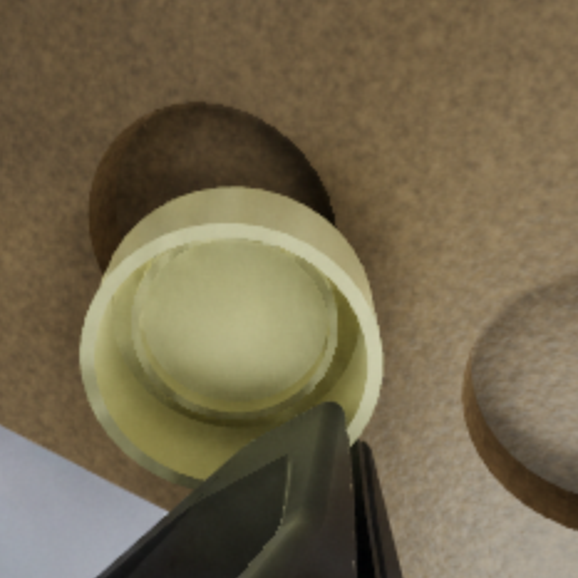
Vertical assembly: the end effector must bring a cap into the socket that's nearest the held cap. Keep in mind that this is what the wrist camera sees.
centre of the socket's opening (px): (206, 234)
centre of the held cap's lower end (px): (235, 314)
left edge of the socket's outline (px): (88, 218)
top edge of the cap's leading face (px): (237, 184)
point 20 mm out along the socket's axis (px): (137, 293)
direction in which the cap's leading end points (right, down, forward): [0.10, -0.34, 0.94]
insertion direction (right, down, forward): [0.39, -0.31, 0.87]
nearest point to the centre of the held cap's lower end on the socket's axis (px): (177, 259)
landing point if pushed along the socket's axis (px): (260, 286)
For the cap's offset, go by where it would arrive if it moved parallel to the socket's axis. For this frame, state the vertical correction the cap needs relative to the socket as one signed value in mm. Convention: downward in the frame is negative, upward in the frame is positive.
+6 mm
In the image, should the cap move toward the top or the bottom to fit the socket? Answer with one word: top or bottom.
top
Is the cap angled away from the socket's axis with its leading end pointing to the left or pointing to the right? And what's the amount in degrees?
left, 17.4°
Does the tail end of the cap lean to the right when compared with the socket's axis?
yes
